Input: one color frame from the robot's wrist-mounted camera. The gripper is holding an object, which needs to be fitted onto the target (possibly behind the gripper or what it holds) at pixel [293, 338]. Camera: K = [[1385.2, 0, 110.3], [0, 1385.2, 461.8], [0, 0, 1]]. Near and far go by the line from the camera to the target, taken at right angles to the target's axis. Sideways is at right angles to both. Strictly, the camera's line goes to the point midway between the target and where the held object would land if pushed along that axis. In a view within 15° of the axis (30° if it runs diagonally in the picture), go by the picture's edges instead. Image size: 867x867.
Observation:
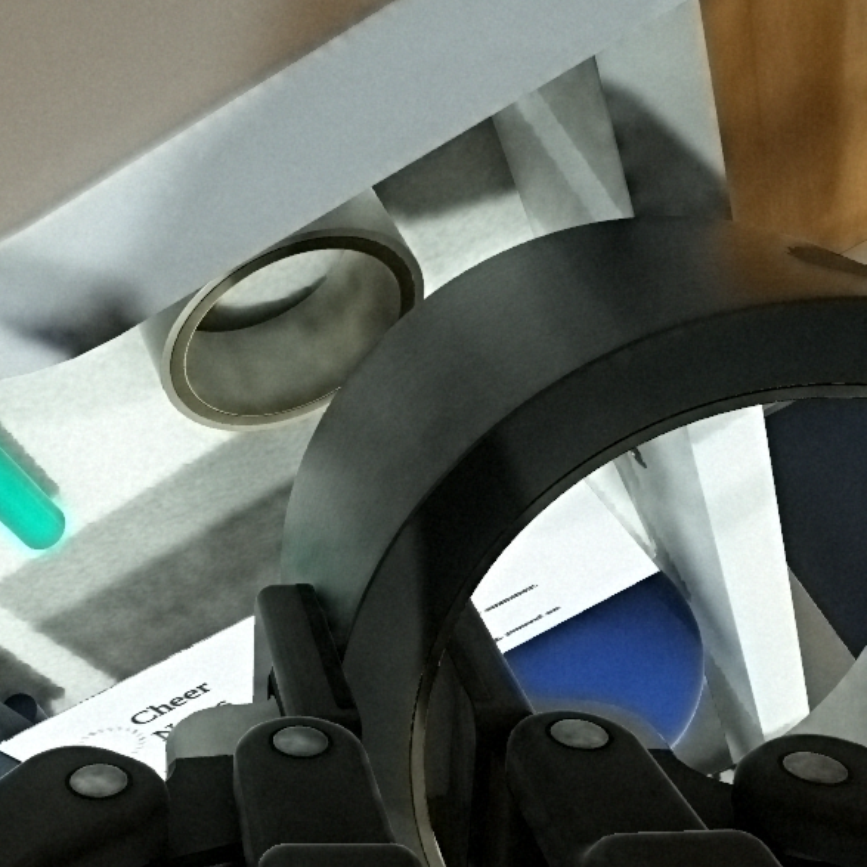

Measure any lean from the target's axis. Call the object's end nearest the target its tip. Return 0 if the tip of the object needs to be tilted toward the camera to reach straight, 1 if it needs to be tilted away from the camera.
0
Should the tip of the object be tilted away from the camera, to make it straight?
No
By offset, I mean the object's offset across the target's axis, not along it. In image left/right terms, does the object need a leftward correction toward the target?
Yes
